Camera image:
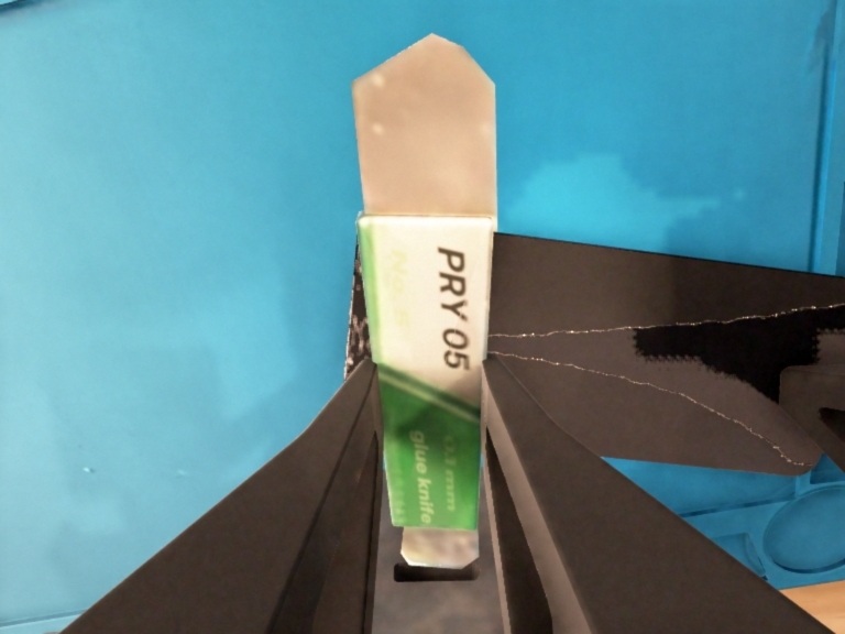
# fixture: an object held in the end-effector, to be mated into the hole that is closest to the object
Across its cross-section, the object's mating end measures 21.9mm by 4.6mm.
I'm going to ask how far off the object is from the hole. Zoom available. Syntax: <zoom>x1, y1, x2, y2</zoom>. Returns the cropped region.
<zoom>250, 230, 640, 620</zoom>
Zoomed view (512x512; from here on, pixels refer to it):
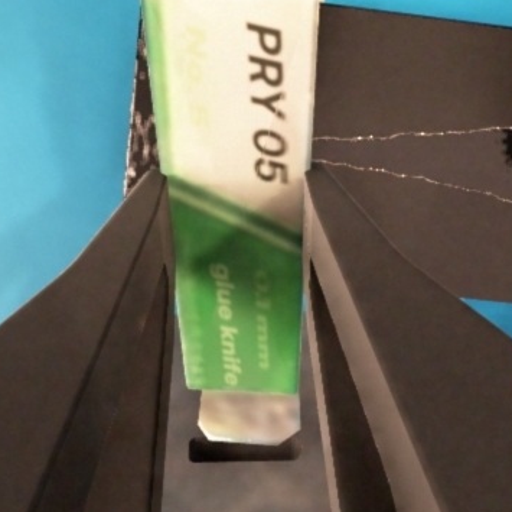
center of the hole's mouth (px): [245, 448]
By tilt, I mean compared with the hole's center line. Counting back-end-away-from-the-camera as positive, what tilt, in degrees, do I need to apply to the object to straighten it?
9 degrees
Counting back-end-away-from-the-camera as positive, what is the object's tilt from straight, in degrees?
-9 degrees
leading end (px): [246, 443]
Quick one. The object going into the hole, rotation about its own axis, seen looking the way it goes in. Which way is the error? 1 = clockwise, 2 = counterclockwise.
1
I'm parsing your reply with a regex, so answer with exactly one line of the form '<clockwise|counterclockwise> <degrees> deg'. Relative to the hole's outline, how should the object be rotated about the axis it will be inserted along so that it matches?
counterclockwise 3 deg
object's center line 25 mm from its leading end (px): [245, 362]
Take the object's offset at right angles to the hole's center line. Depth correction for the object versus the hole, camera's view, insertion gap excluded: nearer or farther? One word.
farther
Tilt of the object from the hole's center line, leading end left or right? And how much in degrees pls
0 deg
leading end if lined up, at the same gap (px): [245, 433]
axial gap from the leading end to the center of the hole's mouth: 4.2 mm
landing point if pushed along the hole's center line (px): [246, 458]
